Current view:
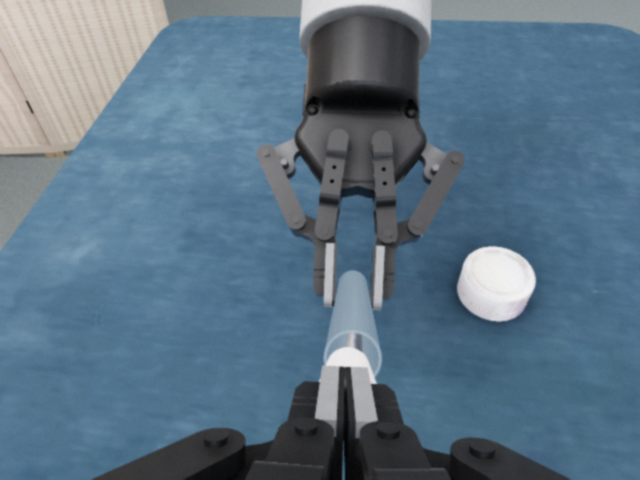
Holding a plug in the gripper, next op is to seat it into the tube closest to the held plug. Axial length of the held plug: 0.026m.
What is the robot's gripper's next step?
Tilt the plug's back end 8 degrees to the near side, pivoting on its leading end. Move the plug 2 mm right and 2 mm to the near side. Then slide it straight in.
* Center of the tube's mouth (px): (352, 359)
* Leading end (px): (348, 366)
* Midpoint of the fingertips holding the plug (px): (344, 407)
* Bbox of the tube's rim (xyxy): [327, 333, 378, 384]
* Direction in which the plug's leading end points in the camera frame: [0.06, -0.18, 0.98]
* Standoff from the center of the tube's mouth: 4 mm
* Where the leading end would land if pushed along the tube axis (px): (348, 363)
